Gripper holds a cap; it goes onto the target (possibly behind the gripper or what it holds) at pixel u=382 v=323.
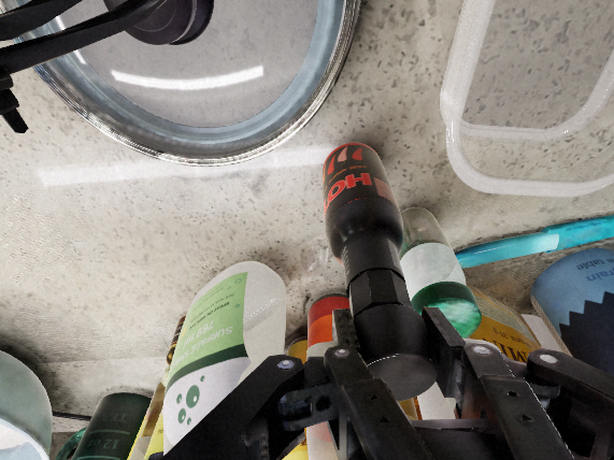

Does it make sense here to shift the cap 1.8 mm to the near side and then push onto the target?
Not yet. That move goes the wrong way. Move the cap 1.8 mm to the far side. Then guide it straight on.
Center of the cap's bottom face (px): (384, 331)
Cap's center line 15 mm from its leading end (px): (390, 358)
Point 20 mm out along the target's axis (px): (389, 358)
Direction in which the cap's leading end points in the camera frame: [-0.02, -0.66, 0.76]
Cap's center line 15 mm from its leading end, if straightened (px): (390, 358)
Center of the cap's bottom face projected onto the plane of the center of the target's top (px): (382, 320)
